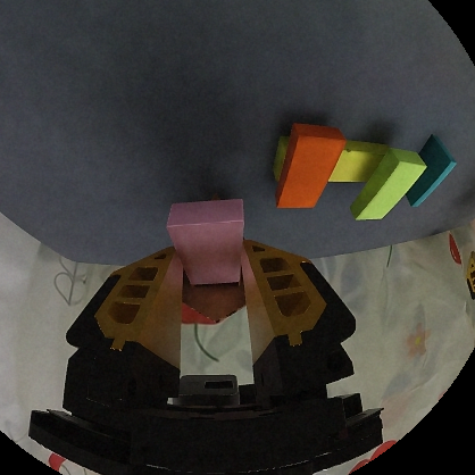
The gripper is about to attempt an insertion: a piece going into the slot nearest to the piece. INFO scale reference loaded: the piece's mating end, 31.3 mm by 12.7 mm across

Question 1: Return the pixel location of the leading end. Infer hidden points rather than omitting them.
(215, 275)

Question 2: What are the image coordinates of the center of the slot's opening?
(215, 276)

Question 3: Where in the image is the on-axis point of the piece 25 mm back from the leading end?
(212, 257)

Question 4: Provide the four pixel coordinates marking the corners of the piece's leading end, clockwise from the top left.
(191, 268), (238, 265), (240, 282), (191, 285)

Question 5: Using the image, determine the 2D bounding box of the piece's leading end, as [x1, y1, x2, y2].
[191, 265, 240, 285]

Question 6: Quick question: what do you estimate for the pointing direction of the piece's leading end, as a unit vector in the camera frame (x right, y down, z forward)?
[0.10, 0.68, 0.73]

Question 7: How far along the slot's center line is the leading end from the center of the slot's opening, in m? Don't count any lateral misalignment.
Can't tell exactly when looking along the axis: probably 0.0000 to 0.0050 m. A side view would help.

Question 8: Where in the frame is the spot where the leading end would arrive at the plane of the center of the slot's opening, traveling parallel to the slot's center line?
(215, 276)

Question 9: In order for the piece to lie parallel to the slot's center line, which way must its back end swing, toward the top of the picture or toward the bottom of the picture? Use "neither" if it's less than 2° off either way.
Down

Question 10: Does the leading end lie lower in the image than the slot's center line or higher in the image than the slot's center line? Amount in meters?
0.0002 m higher

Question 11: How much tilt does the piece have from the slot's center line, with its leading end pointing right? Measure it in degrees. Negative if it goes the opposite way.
1

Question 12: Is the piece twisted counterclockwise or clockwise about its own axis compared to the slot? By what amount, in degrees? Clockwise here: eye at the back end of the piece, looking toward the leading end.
2° counterclockwise

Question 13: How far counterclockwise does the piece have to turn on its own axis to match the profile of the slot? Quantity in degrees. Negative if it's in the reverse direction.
-2

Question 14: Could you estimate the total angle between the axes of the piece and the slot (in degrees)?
10

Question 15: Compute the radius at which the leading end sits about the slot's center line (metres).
0.0003
